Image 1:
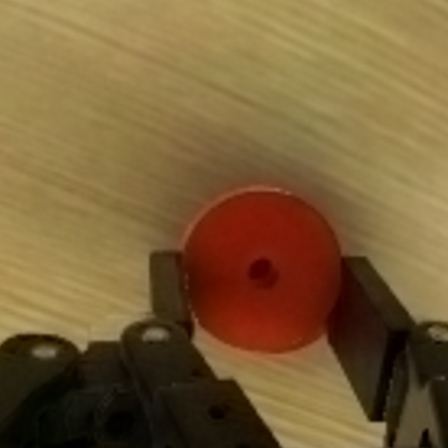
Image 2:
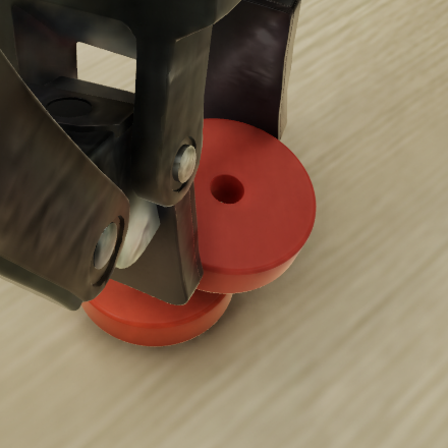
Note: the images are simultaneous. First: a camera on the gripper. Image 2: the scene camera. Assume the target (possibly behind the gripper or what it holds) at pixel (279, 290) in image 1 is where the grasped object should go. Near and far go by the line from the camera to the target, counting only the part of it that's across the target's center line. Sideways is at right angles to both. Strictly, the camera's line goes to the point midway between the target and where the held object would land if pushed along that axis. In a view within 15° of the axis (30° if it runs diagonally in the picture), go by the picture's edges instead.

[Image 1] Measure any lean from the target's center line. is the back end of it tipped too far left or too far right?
right
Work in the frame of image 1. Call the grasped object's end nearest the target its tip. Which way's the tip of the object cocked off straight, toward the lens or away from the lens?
Away
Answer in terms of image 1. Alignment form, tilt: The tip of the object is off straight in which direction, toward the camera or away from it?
The tip is off straight by 8° away from the camera.
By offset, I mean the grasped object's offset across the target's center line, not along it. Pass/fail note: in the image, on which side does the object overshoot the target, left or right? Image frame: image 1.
Left
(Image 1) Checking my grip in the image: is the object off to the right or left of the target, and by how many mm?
Left, 2.9 mm
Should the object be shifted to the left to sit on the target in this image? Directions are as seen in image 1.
No
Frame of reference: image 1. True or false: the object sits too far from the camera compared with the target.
False
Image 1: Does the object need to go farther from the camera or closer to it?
Farther from the camera, by 12.8 mm.
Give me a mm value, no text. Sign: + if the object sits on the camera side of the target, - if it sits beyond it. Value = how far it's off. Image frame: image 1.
12.8
